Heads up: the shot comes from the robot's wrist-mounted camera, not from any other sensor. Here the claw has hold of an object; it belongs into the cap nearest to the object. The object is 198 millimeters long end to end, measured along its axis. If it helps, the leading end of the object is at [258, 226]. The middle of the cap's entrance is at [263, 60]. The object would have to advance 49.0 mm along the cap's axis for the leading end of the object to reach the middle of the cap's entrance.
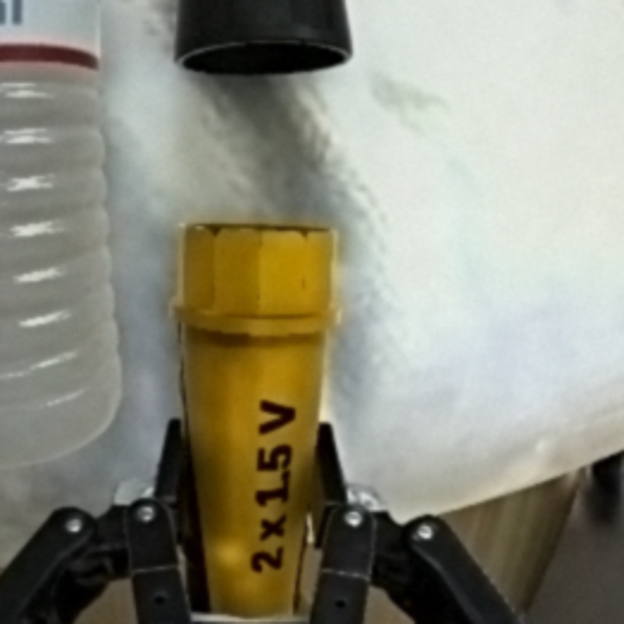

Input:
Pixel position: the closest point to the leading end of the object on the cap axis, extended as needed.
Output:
[270, 225]

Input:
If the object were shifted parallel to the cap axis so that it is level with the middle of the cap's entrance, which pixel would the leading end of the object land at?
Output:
[251, 58]

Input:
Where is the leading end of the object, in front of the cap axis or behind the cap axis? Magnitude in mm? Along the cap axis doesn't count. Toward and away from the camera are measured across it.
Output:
Hard to tell from this view: probably between 12 mm in front and 3 mm behind. I'd look again from closer, or from another side.

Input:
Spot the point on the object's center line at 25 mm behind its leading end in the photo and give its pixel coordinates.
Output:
[255, 312]

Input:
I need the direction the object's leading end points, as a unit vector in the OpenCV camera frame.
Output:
[0.03, -0.98, -0.21]

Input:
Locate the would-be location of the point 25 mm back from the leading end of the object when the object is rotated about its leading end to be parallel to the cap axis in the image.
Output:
[261, 310]

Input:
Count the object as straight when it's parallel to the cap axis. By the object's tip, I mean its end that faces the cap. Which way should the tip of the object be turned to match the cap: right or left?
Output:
Left

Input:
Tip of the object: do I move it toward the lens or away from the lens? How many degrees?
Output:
Toward the lens, 4°

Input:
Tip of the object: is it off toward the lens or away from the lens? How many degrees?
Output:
Away from the lens, 4°

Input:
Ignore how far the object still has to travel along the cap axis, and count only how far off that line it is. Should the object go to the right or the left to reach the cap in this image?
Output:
The right

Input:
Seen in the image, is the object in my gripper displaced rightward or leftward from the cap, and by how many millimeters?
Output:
Leftward, 4 mm

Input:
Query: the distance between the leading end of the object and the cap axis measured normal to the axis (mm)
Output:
5
